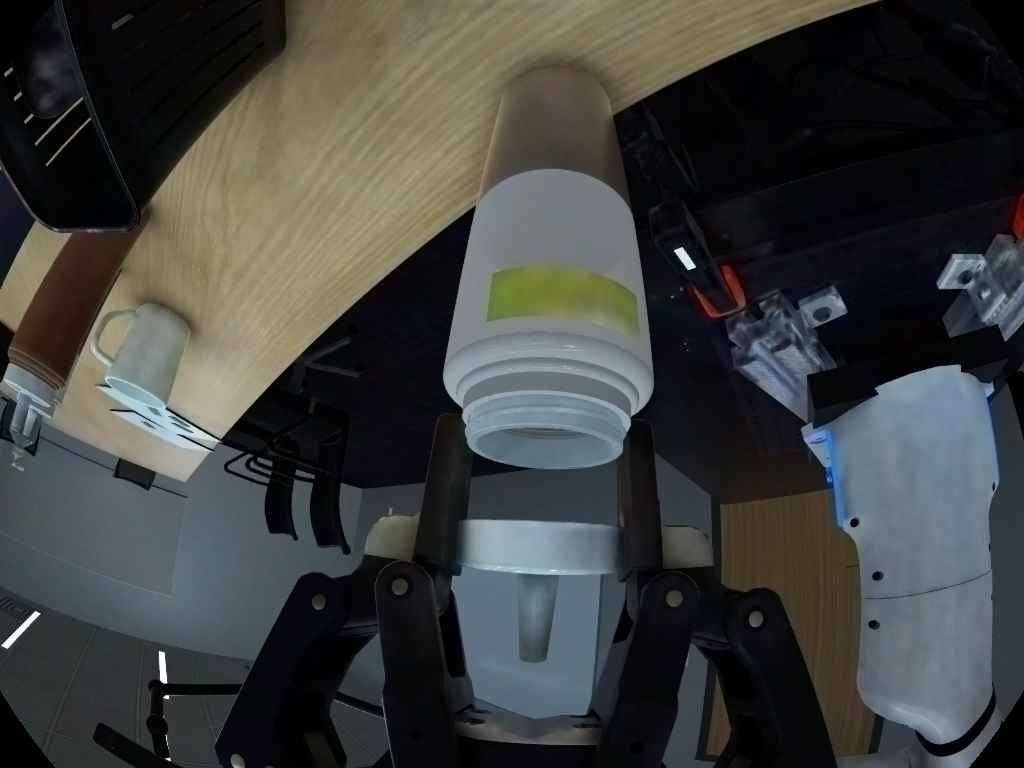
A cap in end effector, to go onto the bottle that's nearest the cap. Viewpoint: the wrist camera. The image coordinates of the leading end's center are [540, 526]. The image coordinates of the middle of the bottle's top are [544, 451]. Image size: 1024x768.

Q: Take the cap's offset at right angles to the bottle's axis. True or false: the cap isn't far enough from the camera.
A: False
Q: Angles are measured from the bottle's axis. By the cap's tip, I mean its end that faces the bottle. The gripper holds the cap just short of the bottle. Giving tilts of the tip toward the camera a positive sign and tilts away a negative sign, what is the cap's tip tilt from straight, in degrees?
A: +2°
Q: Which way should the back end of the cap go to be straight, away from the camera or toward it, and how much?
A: Toward the camera, 2 degrees.
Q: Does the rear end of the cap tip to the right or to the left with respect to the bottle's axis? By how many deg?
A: 1° right
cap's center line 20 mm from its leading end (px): [536, 607]
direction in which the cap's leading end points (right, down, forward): [0.06, -0.92, 0.40]
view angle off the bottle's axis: 74°
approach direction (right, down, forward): [0.08, -0.90, 0.43]
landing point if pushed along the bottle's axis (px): [544, 467]
